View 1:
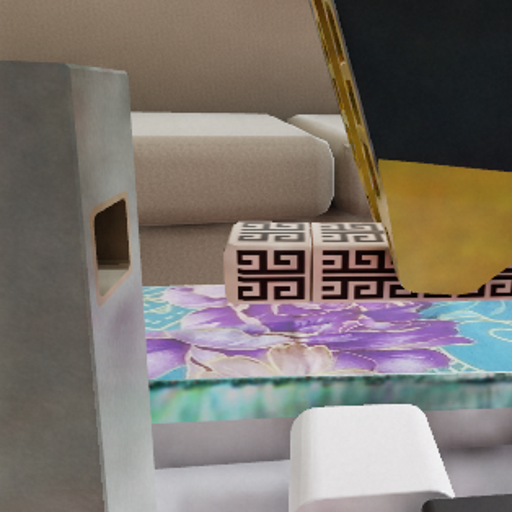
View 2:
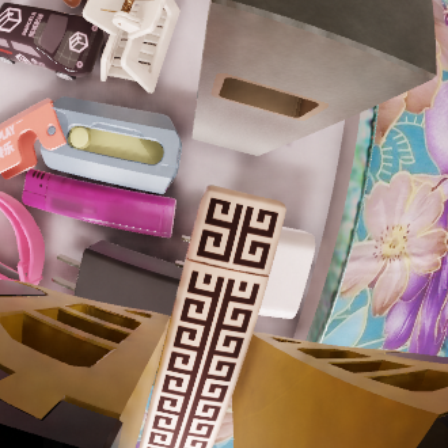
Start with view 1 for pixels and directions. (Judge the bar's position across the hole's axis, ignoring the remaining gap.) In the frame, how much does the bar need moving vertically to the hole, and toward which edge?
3.4 mm, toward the top edge
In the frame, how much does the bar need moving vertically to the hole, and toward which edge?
3.4 mm, toward the top edge
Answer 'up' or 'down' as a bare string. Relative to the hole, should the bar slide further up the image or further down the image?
up
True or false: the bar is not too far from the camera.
False
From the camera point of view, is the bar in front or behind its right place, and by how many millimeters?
Behind, 1.7 mm
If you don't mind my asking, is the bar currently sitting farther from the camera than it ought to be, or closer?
farther
